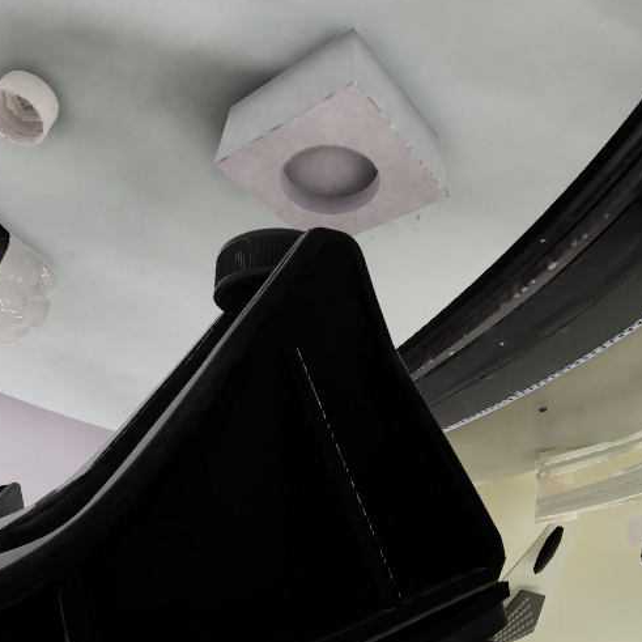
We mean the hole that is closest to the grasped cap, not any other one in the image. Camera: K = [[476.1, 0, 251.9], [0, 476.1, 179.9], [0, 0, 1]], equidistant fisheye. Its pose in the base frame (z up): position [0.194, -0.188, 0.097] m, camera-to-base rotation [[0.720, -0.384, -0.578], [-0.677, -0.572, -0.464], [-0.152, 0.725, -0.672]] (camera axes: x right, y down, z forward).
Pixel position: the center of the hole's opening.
(329, 182)

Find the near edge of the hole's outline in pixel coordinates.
(334, 145)

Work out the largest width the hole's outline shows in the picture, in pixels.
100 px

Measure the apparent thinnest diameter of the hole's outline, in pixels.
69 px

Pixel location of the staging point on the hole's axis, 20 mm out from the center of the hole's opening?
(326, 232)

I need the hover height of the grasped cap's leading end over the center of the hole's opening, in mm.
37.4 mm

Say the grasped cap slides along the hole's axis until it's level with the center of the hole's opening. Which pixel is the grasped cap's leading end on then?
(290, 153)

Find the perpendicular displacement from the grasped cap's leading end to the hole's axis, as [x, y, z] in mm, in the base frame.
[2.2, -17.0, 0.0]

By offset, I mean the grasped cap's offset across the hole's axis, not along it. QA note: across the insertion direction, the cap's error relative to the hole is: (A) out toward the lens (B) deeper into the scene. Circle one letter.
A

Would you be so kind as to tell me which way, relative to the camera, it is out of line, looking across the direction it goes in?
Toward the camera

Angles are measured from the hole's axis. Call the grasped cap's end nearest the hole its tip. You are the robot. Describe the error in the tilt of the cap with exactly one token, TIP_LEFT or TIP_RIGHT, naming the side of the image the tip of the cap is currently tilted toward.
TIP_LEFT

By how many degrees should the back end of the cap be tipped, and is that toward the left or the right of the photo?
8.0°, toward the left.

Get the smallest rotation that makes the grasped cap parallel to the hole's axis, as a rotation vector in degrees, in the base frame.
[-10, -2, 0]

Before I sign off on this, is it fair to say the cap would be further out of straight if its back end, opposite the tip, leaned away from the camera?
Yes

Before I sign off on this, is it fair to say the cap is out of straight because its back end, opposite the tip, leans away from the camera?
Yes

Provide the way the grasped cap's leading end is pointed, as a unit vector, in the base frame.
[-0.04, 0.17, -0.99]

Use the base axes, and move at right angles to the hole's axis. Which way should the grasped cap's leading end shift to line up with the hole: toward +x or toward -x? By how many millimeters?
+x, 2.2 mm
